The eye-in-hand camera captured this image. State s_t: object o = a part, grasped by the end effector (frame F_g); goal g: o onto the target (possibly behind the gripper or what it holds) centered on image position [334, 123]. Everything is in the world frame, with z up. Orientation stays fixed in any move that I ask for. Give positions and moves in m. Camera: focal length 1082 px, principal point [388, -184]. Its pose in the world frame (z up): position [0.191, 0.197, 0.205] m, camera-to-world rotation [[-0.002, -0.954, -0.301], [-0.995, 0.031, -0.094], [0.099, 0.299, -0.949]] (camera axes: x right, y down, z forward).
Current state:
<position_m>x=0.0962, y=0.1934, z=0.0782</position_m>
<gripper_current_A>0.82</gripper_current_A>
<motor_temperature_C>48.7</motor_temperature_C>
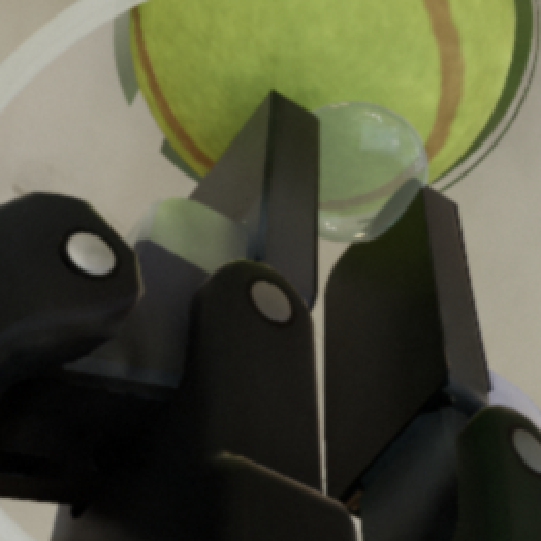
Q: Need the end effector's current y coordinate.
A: 0.1934
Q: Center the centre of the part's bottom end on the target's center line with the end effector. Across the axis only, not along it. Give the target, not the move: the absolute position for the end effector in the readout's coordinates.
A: x=0.0982, y=0.1953, z=0.0782
